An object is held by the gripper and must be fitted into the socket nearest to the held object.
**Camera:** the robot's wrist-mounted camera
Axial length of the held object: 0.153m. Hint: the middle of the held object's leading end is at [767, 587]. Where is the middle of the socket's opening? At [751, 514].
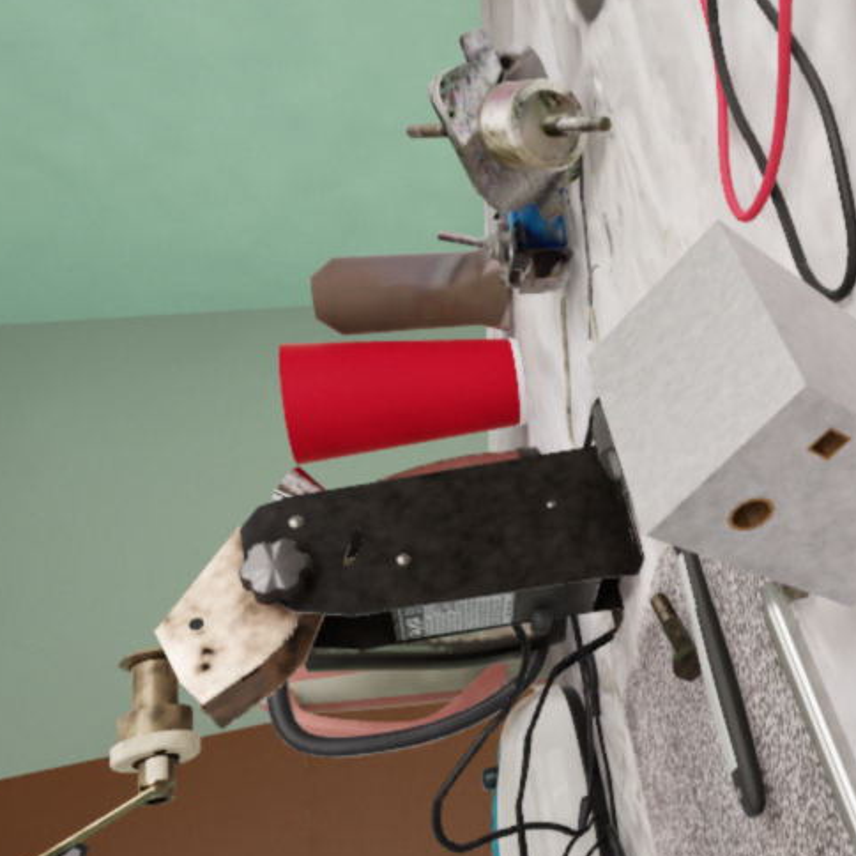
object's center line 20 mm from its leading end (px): [809, 692]
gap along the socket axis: 17.3 mm
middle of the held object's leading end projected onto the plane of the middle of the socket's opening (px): [735, 509]
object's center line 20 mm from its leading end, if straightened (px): [810, 693]
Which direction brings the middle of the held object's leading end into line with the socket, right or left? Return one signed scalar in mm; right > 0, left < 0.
2.3
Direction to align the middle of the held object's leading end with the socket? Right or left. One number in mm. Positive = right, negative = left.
2.3
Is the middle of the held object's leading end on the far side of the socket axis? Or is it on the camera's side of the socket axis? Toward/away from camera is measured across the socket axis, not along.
camera's side
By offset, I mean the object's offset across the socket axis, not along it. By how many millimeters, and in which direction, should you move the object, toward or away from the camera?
3.1 mm away from the camera
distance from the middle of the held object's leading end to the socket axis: 3.9 mm
